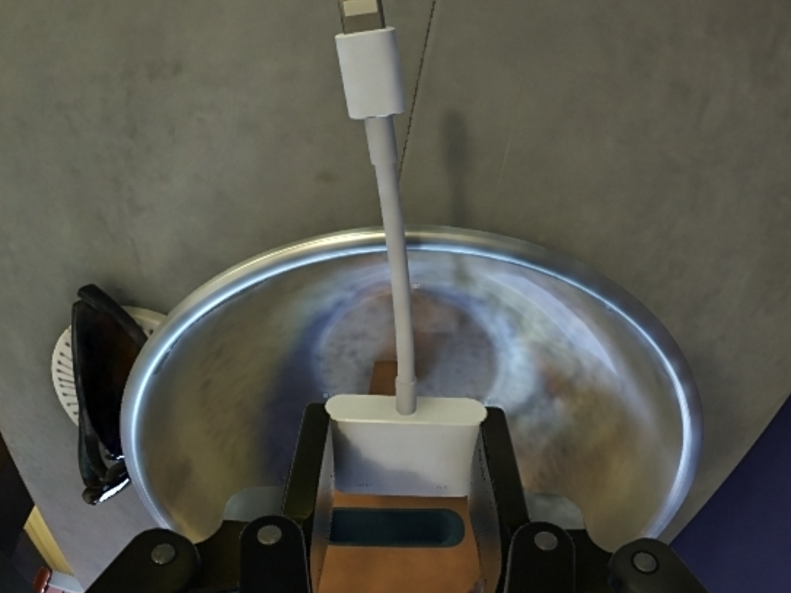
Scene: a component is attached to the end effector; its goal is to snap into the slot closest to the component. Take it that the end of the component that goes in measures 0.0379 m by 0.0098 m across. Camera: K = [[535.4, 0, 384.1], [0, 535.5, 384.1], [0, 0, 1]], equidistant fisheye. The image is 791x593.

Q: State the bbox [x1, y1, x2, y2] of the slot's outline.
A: [321, 510, 450, 543]
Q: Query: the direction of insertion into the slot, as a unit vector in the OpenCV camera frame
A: [0.00, 0.76, 0.65]
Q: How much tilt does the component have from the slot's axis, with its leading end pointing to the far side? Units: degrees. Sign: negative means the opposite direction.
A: 1
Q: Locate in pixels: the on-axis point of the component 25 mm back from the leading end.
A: (406, 418)
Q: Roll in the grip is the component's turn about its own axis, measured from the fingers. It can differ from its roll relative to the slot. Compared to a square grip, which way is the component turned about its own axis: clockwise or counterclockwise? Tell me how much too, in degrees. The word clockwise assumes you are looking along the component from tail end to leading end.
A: 1° clockwise
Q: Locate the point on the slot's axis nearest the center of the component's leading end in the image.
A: (386, 470)
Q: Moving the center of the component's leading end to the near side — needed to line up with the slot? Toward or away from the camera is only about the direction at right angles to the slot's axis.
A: No
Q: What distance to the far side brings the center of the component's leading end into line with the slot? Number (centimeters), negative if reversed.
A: 0.49
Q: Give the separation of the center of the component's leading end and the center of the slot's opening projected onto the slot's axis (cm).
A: 2.74
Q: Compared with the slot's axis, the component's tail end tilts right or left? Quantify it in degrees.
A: 1° right
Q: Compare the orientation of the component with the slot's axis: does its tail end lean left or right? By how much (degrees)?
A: 1° right
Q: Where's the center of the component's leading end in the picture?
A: (402, 484)
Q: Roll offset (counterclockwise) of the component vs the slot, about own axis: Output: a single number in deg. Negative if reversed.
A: -1
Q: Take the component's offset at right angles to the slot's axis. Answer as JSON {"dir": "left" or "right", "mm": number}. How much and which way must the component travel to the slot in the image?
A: {"dir": "left", "mm": 4.4}
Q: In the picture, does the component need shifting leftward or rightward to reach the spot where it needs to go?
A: It needs shifting leftward.
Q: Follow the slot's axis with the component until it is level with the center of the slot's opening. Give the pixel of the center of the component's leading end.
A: (400, 540)
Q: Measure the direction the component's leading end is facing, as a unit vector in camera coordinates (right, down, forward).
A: [-0.01, 0.75, 0.66]
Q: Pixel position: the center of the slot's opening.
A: (386, 527)
